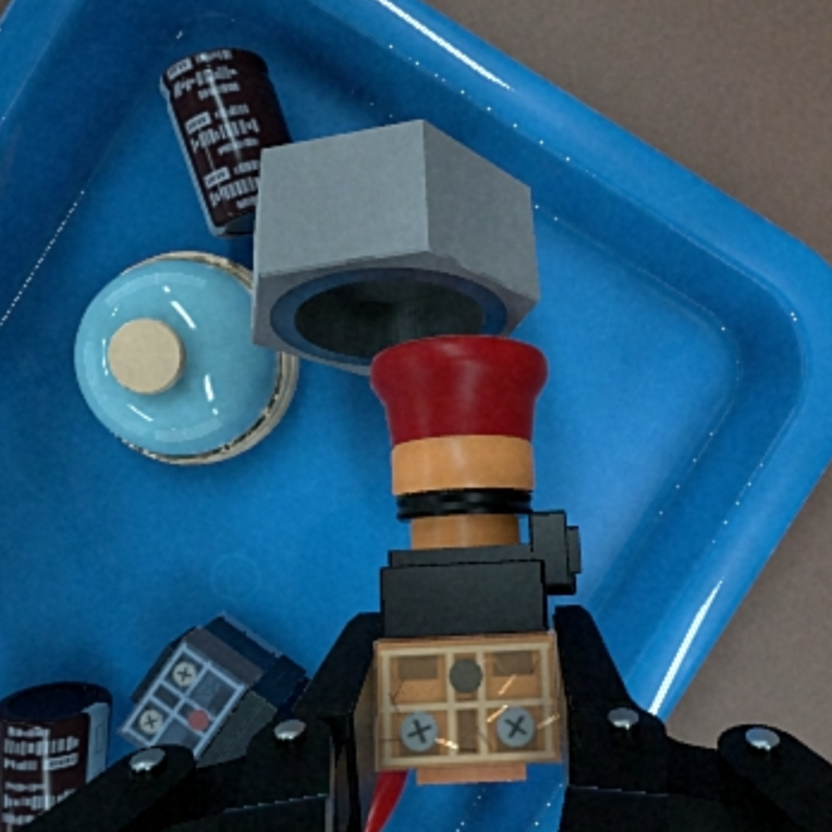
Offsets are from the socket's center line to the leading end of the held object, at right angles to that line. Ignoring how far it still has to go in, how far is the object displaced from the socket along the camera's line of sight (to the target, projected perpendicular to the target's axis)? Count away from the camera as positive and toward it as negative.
-6.9 mm
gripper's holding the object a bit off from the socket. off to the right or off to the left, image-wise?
to the right
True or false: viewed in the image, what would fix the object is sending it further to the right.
False
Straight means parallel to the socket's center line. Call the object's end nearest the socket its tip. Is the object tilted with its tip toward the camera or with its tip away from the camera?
It's tilted 6° with its tip toward the camera.
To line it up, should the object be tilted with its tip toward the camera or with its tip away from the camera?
Tilt it 6° with its tip away from the camera.
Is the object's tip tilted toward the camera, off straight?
Yes.
